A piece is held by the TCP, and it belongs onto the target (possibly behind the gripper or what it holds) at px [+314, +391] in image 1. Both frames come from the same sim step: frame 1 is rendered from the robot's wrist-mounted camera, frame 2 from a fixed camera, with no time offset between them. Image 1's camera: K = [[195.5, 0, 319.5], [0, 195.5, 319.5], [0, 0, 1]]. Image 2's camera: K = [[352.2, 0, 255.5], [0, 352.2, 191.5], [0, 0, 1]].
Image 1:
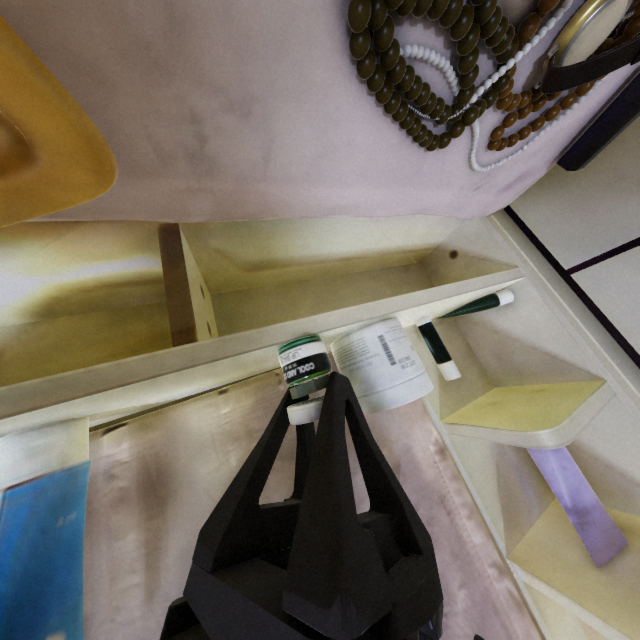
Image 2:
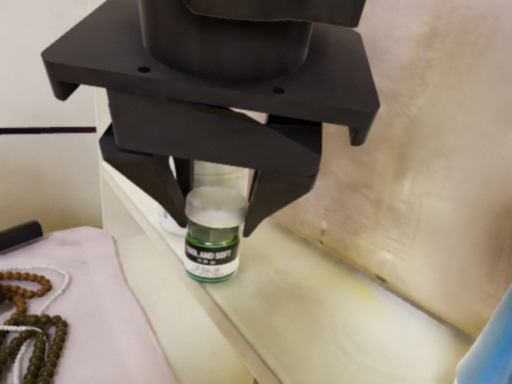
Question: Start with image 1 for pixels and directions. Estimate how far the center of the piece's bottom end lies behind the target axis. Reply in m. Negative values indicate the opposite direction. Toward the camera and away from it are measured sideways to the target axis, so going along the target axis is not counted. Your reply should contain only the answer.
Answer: +0.0001

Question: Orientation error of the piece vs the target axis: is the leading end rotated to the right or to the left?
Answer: Right

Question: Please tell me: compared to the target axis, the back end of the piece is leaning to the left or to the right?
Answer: Left

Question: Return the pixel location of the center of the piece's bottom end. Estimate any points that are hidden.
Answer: (314, 399)

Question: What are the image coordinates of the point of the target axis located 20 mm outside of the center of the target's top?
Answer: (326, 426)

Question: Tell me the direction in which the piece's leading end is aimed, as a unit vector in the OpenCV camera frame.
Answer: [-0.25, -0.92, 0.31]

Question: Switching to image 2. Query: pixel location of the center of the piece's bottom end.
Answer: (216, 213)

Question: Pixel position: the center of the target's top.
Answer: (213, 220)

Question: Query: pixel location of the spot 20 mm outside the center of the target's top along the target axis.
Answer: (215, 184)

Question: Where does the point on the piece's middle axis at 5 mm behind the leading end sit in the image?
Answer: (217, 205)

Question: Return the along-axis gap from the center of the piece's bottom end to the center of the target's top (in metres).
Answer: 0.0043

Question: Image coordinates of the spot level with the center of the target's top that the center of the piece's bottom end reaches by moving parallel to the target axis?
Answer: (216, 221)

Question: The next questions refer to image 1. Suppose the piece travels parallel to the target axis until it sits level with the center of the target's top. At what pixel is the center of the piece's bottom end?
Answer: (311, 392)

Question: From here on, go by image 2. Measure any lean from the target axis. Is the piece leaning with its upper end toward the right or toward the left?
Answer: Its upper end is leaning toward the right.
